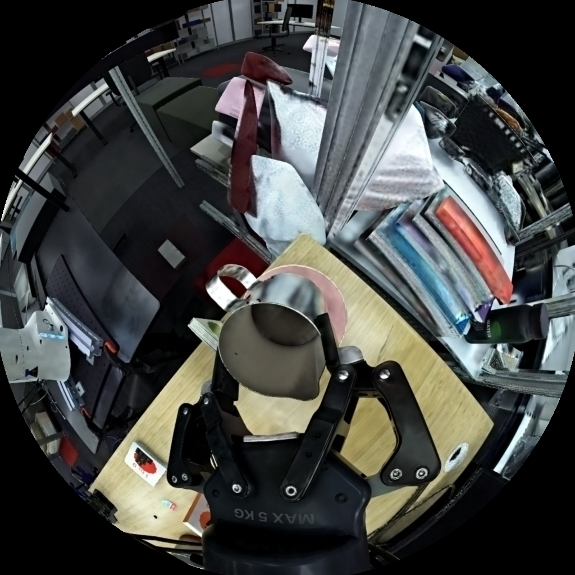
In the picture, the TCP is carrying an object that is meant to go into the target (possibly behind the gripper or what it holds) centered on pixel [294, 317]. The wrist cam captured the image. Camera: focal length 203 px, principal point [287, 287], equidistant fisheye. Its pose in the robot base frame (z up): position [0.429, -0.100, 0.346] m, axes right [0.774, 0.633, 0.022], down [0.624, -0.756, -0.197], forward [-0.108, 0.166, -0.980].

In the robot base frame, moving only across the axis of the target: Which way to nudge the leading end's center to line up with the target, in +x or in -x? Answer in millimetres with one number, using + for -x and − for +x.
-8

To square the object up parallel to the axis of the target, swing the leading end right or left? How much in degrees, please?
left, 9°

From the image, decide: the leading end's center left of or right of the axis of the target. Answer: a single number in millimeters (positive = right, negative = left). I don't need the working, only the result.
-7

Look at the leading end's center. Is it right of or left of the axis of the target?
left

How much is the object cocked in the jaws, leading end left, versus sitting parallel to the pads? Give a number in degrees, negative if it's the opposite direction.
0

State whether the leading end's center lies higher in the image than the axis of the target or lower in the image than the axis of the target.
higher

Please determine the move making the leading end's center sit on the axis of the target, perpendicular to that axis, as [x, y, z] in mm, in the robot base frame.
[8.4, 1.6, 0.0]

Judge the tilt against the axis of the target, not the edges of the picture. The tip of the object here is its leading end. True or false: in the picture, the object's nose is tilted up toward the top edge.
True

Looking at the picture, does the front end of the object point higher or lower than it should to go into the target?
higher

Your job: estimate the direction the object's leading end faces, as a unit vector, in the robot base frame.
[-0.13, 0.41, -0.90]

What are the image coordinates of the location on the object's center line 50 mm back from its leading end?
[279, 333]

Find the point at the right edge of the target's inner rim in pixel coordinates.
[346, 316]

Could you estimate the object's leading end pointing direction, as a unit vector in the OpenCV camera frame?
[0.14, -0.21, 0.97]

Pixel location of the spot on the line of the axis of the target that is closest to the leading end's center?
[295, 316]

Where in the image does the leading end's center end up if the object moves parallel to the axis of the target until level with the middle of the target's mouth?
[287, 313]

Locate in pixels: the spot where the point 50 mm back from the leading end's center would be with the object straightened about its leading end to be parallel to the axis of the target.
[290, 306]
